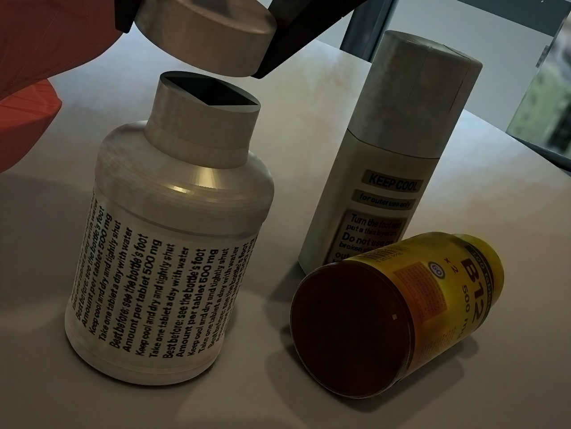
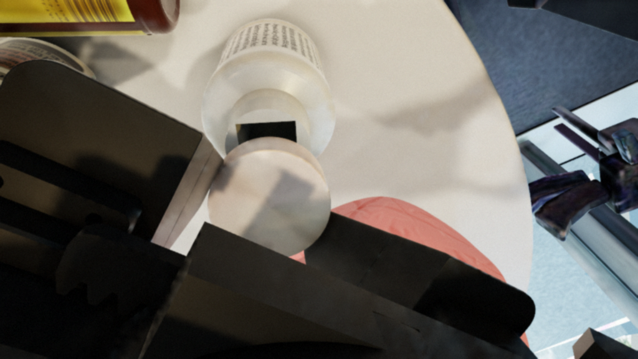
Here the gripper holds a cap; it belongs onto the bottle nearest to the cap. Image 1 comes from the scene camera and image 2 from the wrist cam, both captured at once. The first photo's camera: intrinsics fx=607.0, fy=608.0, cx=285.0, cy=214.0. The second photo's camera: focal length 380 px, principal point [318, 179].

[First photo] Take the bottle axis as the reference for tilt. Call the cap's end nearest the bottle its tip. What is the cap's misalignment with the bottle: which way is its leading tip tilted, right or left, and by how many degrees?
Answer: Left, 7 degrees
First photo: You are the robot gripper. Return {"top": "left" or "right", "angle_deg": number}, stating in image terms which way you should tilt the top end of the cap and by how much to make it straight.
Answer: {"top": "left", "angle_deg": 7}
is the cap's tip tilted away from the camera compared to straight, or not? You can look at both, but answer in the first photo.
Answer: yes
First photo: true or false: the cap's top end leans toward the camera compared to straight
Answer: true
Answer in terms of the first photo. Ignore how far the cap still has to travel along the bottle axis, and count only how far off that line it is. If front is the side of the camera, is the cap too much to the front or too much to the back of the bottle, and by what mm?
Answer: Too much to the back, 7 mm.
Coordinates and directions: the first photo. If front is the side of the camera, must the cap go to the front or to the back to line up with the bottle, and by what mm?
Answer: To the front, 7 mm.
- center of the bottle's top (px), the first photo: [211, 90]
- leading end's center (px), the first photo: [198, 40]
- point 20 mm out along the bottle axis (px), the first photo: [229, 25]
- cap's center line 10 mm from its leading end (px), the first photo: [210, 9]
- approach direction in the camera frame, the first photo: [-0.31, 0.85, 0.42]
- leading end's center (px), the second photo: [271, 190]
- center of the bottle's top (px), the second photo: [268, 148]
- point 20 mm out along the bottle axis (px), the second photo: [267, 178]
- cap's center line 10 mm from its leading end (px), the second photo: [270, 202]
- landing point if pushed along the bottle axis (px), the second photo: [271, 173]
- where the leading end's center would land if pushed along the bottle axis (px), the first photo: [188, 77]
